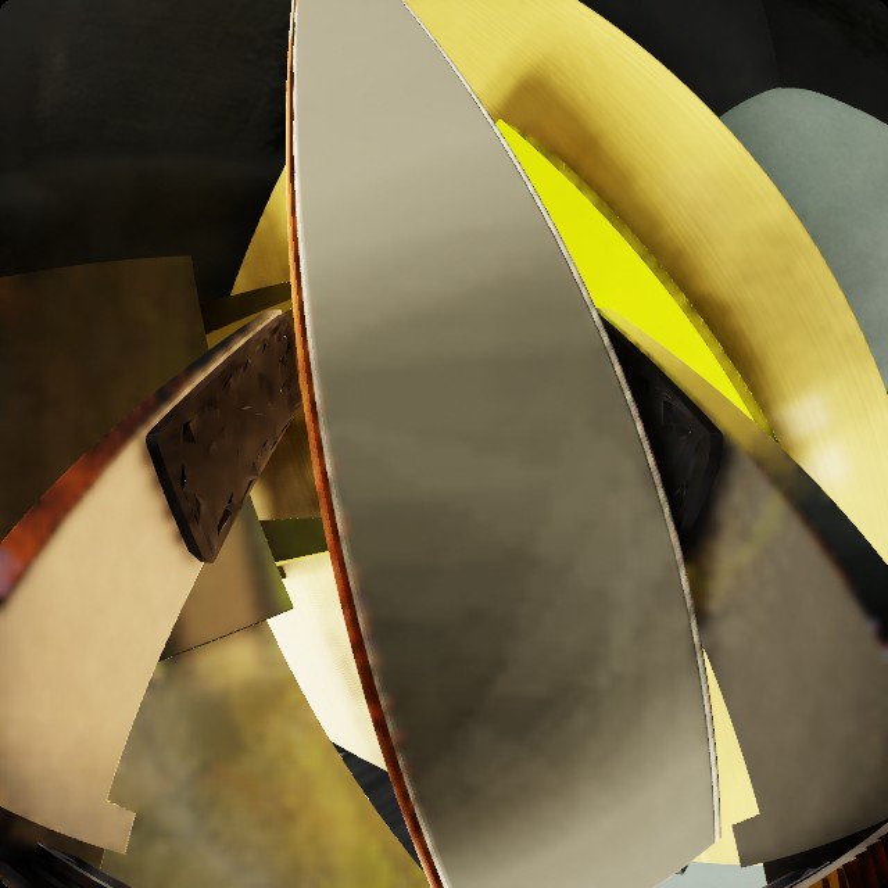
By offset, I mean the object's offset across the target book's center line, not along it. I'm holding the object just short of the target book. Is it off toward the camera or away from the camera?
It's off toward the camera.
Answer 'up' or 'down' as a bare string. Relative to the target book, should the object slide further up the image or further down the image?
down
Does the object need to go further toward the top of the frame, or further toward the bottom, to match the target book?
Further toward the bottom
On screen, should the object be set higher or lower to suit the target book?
lower
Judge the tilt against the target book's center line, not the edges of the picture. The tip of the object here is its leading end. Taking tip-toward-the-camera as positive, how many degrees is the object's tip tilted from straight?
26 degrees
